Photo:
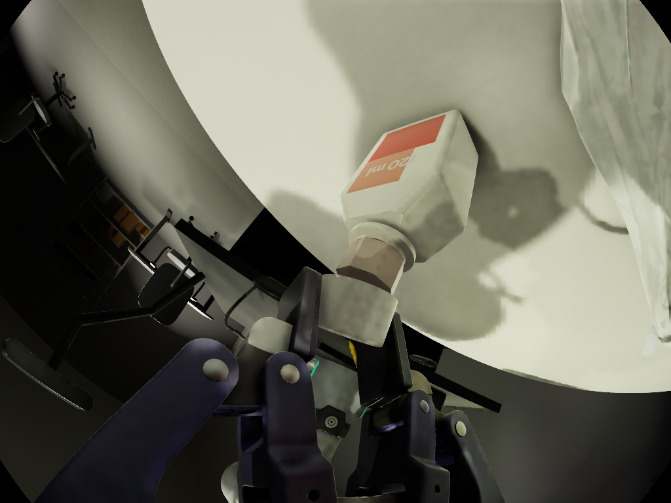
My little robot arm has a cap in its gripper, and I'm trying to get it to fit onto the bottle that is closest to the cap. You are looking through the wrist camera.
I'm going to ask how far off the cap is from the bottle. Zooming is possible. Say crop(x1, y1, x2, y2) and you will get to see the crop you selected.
crop(280, 200, 430, 350)
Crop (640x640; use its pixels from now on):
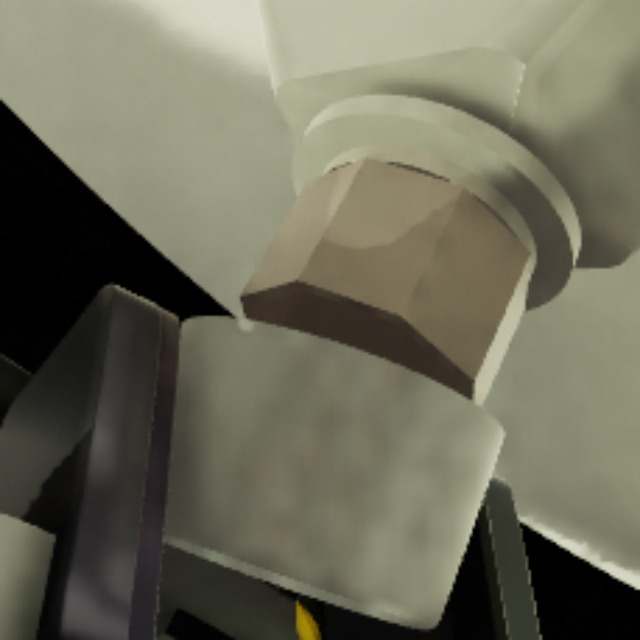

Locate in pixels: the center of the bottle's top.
(356, 365)

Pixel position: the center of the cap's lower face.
(340, 386)

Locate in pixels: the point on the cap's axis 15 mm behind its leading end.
(283, 545)

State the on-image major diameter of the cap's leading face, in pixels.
341 px

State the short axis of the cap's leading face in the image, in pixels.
71 px

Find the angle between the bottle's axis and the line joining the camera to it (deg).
65 degrees

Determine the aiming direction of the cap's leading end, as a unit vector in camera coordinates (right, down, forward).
[0.35, -0.89, 0.31]

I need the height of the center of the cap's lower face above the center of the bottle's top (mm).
3.9 mm

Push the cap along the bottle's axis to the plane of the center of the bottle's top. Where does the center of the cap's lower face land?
(358, 351)

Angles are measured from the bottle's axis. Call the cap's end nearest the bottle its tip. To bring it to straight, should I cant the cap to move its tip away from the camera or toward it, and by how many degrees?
Tip away from the camera, 12°

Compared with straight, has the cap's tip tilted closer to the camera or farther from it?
Closer to the camera.

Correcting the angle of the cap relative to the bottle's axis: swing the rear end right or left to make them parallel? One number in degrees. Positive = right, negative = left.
-7

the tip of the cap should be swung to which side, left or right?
right
